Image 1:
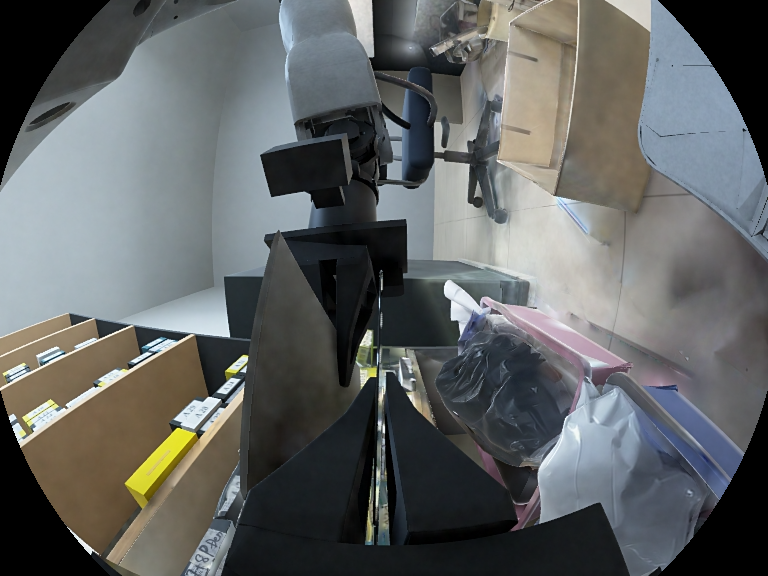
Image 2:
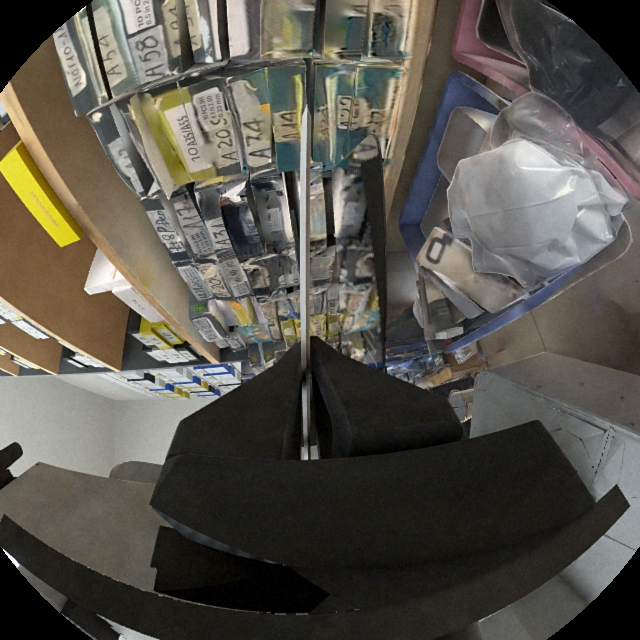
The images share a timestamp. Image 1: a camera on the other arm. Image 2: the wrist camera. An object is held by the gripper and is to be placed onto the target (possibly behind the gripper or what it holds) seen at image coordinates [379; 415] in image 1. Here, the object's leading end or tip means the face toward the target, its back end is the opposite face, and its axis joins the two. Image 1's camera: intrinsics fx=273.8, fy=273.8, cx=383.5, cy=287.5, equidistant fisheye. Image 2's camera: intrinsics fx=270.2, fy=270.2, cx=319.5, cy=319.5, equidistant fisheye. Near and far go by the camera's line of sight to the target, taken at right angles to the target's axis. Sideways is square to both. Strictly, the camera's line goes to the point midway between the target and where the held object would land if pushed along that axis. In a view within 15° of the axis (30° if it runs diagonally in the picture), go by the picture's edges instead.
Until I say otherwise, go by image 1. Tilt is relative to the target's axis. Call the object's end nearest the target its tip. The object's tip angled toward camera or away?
toward
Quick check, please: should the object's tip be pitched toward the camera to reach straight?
No
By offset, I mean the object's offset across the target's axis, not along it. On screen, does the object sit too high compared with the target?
Yes
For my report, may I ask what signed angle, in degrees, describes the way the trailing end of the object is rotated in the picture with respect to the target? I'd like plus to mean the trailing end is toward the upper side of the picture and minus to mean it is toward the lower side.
-4°
